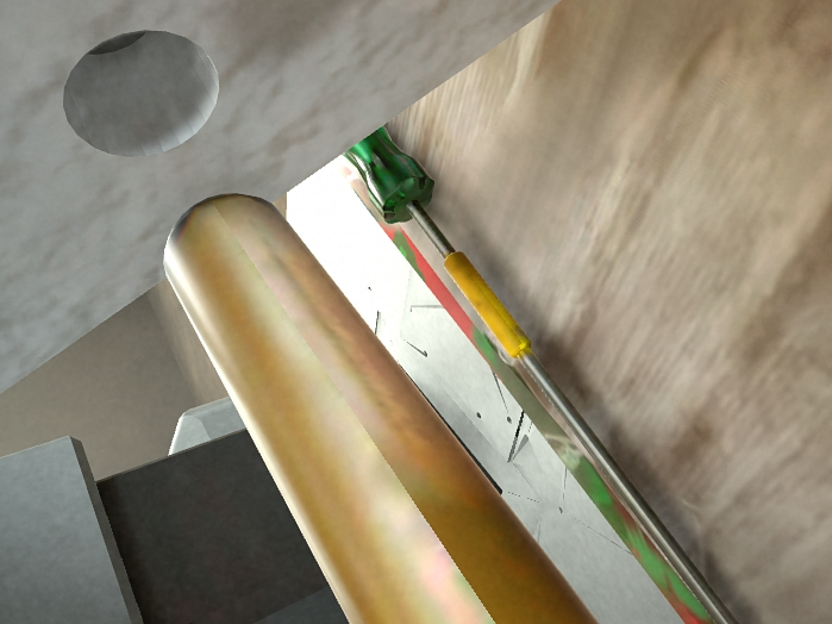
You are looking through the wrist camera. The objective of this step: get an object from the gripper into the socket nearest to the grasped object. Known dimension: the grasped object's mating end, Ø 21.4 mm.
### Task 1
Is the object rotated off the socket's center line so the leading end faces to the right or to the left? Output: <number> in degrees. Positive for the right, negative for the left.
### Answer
-4
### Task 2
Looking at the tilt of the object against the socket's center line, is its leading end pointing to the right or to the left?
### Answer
left
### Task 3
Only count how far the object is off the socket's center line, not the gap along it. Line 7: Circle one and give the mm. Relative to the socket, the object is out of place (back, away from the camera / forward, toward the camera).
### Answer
Back, away from the camera, 9.1 mm
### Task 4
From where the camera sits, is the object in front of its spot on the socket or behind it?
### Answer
behind
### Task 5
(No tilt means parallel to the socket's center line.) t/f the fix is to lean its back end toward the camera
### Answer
false
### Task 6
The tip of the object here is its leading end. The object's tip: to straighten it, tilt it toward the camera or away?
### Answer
Toward, by 8°.
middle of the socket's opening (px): (145, 97)
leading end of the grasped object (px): (220, 236)
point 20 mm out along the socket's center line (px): (184, 176)
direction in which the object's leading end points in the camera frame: [-0.54, -0.63, 0.55]
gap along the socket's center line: 26.5 mm
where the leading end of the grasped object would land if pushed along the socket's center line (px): (167, 132)
